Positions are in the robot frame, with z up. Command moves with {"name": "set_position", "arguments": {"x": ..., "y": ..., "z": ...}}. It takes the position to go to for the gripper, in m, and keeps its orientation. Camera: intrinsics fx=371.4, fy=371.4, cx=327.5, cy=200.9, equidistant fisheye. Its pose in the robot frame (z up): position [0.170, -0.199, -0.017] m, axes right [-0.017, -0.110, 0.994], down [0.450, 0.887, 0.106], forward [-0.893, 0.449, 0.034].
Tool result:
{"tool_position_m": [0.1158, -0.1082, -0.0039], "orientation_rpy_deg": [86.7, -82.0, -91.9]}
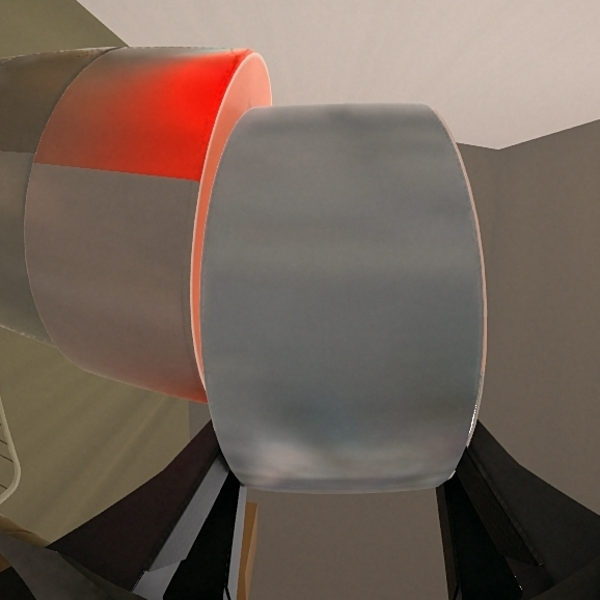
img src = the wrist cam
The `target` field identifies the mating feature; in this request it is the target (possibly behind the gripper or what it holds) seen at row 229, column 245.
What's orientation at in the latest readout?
[86.7, -82.0, -91.9]

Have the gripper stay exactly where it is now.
{"name": "set_position", "arguments": {"x": 0.1158, "y": -0.1082, "z": -0.0039}}
